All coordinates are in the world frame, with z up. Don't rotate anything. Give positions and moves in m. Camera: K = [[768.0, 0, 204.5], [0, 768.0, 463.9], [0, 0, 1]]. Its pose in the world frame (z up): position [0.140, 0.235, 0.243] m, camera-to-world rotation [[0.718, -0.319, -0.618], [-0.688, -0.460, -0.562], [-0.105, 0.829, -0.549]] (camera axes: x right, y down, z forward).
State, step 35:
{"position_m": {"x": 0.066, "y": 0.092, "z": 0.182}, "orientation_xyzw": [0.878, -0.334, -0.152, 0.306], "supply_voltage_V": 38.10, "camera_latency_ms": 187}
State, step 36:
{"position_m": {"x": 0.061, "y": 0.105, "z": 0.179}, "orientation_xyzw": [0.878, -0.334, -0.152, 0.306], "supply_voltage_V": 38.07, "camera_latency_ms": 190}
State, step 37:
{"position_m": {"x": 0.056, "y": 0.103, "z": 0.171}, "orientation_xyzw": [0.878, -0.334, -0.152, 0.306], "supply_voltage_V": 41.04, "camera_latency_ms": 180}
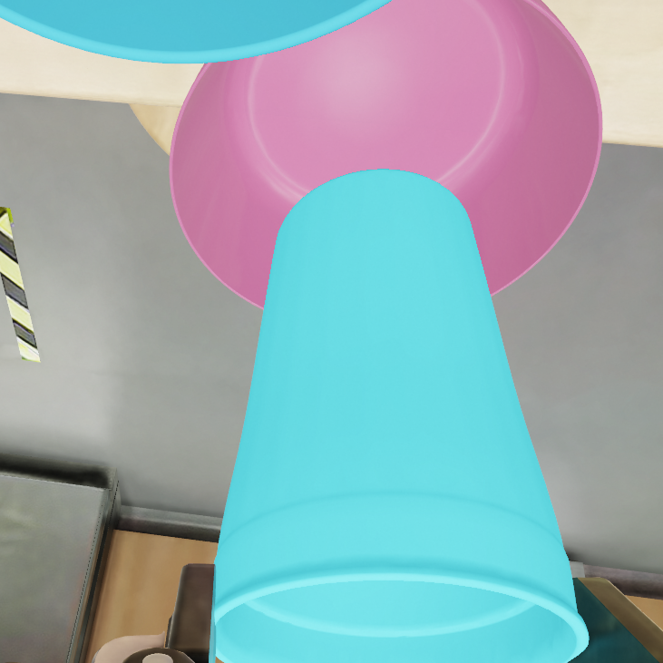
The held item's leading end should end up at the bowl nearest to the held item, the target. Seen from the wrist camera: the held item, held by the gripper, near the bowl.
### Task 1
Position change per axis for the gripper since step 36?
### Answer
{"x": -0.005, "y": -0.002, "z": -0.008}
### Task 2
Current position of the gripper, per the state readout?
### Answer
{"x": 0.056, "y": 0.103, "z": 0.171}
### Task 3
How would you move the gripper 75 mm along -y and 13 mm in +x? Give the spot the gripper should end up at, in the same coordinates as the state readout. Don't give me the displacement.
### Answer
{"x": 0.069, "y": 0.028, "z": 0.171}
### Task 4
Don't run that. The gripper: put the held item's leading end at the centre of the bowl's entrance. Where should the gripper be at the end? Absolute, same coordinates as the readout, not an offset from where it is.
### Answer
{"x": 0.060, "y": 0.107, "z": 0.153}
